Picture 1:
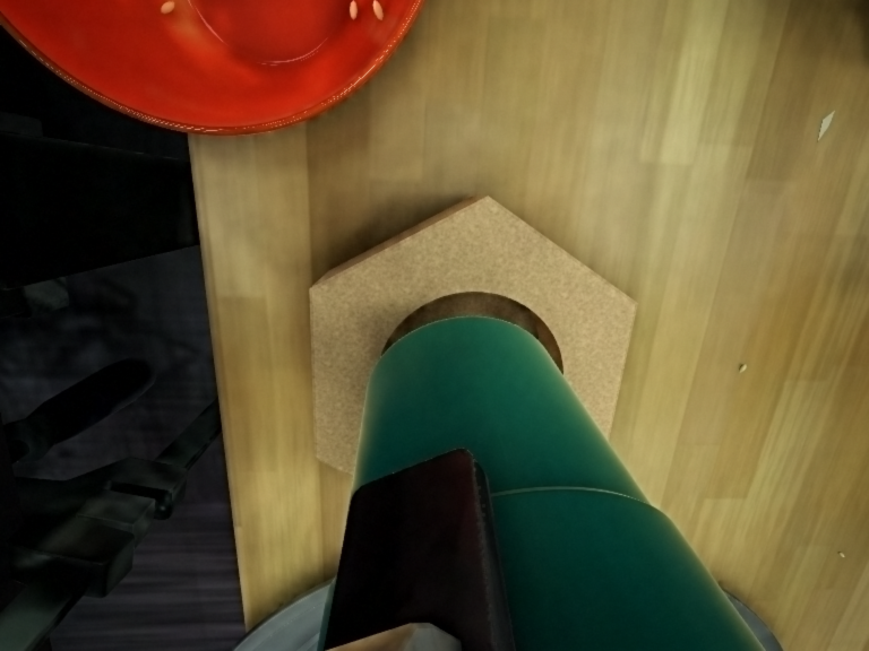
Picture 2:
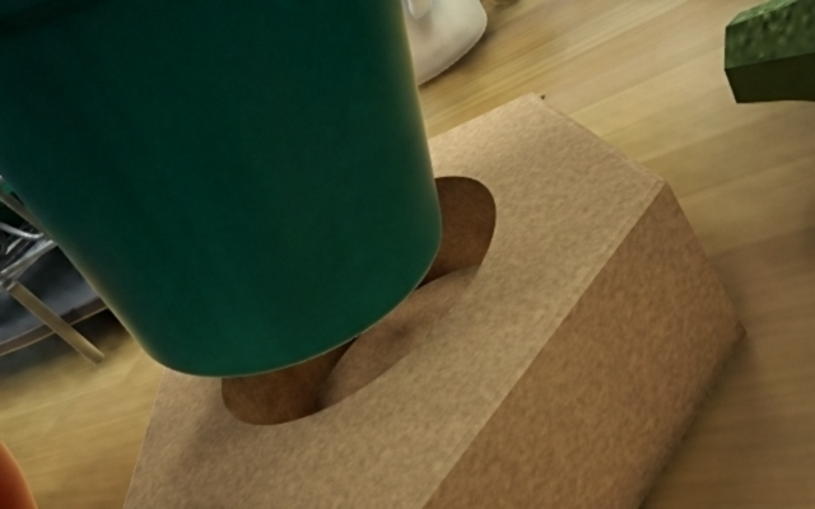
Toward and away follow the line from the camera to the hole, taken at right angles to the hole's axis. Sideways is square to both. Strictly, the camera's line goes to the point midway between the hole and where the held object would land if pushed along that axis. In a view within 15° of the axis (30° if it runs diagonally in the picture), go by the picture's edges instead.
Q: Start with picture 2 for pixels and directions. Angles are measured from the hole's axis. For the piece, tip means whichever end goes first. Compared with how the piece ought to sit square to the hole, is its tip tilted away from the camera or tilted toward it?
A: Away from the camera
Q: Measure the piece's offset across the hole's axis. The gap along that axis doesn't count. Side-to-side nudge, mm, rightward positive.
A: 6.4 mm
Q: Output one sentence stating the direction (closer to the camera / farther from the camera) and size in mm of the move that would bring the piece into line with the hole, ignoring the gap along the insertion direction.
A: Move it 1.2 mm farther from the camera.
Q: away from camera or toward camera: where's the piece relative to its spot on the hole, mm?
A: toward camera, 1.2 mm
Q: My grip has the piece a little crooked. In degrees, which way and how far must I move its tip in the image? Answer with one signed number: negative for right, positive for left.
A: -16°
